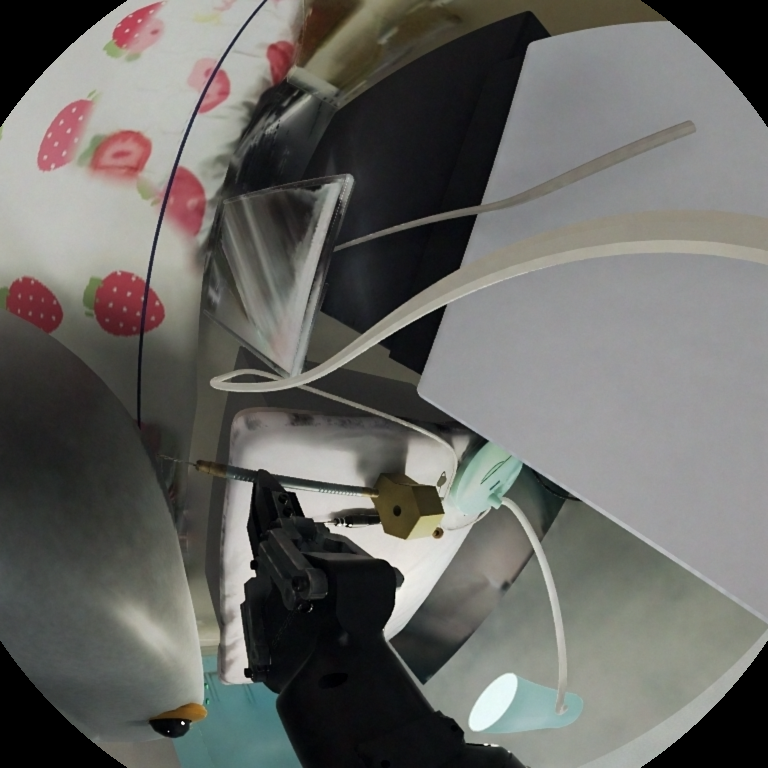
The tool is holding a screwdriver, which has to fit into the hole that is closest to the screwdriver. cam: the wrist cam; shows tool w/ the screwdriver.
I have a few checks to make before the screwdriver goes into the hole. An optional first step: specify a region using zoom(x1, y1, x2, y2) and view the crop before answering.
zoom(330, 430, 430, 530)
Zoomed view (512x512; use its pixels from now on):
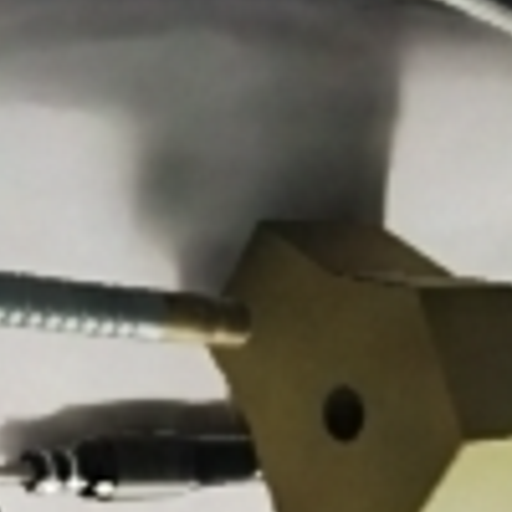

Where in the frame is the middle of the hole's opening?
(343, 414)

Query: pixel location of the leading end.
(242, 323)

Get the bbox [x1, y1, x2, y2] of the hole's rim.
[323, 385, 364, 442]

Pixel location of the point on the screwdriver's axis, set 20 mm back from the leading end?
(139, 313)

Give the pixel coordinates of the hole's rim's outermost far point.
(323, 414)

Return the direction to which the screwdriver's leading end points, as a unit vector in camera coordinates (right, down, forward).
[0.75, 0.28, 0.60]

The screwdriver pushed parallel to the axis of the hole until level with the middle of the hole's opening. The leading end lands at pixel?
(330, 323)

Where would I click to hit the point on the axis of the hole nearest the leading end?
(255, 418)

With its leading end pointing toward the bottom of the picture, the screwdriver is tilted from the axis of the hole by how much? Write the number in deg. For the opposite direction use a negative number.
+4

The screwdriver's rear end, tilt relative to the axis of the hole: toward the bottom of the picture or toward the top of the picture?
up

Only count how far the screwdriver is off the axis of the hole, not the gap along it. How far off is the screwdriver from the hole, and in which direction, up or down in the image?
15.0 mm up

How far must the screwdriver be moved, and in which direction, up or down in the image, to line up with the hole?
15.0 mm down

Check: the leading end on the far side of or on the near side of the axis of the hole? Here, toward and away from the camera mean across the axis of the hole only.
far side

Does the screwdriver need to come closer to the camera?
Yes.
